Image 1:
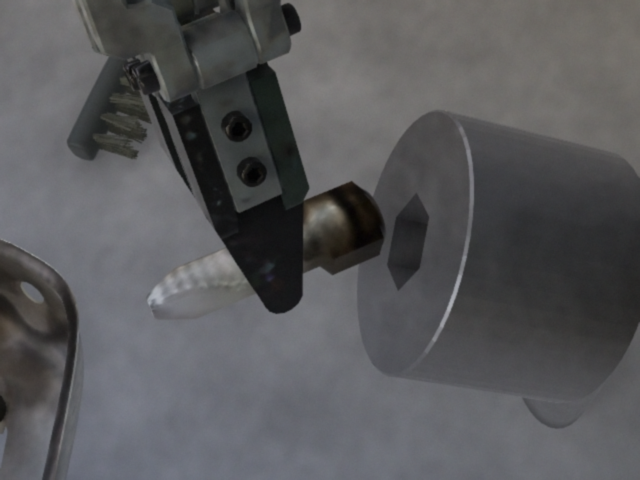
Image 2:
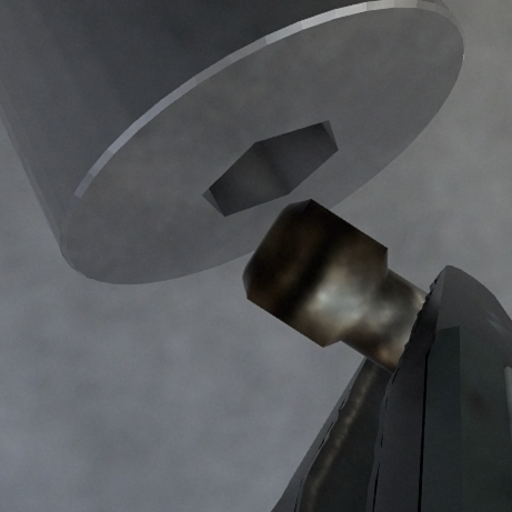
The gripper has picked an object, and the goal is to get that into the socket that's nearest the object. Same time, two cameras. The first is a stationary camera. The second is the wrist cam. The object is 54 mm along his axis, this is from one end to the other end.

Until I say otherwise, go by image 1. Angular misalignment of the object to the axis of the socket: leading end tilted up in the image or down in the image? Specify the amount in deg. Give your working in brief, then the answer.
Leading end at (375,214)
50 mm back along its center line: (169,300)
If it were straight, that would be at (157,169)
The difference has a component of 126.8 px down in the image
At about 4.69 px/mm, that's 126.8 / 4.69 = 27.0 mm
Its rear end leans asin(27.0 / 50) = 33° that way, so its leading end points up in the image
Final answer: up, 33 degrees

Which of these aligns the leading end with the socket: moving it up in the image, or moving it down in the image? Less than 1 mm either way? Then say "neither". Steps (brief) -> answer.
Leading end at (375,214), socket at (407,241)
Gap along the axis ≈ 7.5 mm
Pushed straight in, it lands at (405,220)
Its miss has a component of 20.5 px up in the image
Scale that way ≈ 4.41 px/mm
Offset = 20.5 / 4.41 = 4.6 mm
Final answer: down

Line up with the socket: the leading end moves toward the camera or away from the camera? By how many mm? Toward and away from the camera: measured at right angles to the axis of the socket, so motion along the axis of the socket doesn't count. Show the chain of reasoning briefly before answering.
Image 1: leading end at (375,214), socket at (407,241)
Image 2: leading end at (262,239), socket at (273,171)
Let g be the gap along the axis, d the offset away from image 1's camera, and s the offset downward in image 1
s ≈ -4.6 mm
In image 1 it looks 8.3 mm out along the axis: 0.93 g + 0.38 d = 8.3
In image 2 it looks -5.9 mm across the axis (right is positive): -0.55 d + 0.84 s = -5.9
Solving: g = 7.4 mm, d = 3.7 mm
Final answer: toward, 3.7 mm

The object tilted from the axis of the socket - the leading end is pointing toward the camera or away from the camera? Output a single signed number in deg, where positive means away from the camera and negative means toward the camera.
0
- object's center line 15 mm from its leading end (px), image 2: (354,298)
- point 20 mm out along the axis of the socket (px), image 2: (345,294)
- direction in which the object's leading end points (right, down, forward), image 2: [-0.84, -0.54, -0.03]
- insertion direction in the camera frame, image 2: [-0.47, -0.84, 0.27]
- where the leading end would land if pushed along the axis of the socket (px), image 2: (237,194)

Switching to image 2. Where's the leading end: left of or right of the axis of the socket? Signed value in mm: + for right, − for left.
-5.9

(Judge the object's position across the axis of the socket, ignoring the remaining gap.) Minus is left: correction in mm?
5.9 mm
